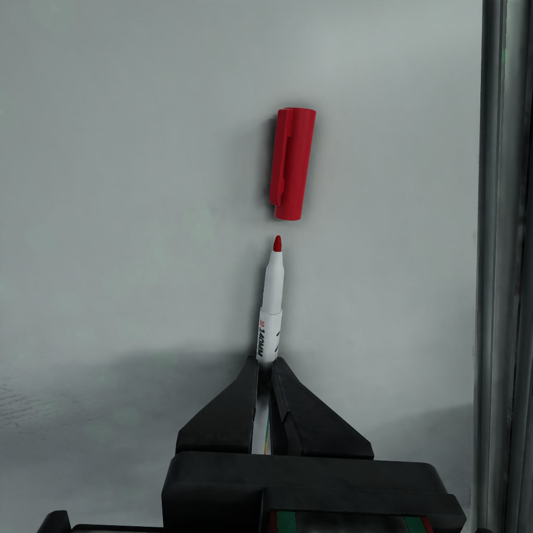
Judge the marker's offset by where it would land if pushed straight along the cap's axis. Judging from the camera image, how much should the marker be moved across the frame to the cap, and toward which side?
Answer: 3.0 mm toward the right
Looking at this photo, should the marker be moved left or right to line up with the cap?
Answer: It should be moved right.
